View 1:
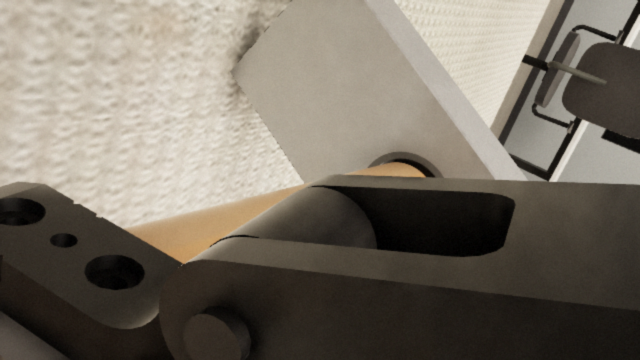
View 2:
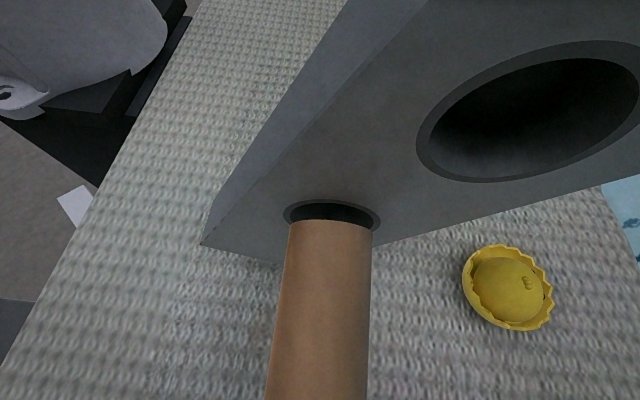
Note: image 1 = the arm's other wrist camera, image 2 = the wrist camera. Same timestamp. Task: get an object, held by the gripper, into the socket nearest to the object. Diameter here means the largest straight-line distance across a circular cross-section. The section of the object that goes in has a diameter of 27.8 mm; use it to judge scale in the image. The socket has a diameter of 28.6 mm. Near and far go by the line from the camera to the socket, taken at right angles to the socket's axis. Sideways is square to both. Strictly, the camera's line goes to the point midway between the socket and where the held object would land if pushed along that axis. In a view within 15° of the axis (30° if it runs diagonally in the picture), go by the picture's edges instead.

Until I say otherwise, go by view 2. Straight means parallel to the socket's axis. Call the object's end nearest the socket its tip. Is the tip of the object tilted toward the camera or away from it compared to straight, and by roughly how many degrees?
Toward the camera, 6°

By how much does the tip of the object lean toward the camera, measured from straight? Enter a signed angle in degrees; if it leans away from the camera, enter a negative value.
6°
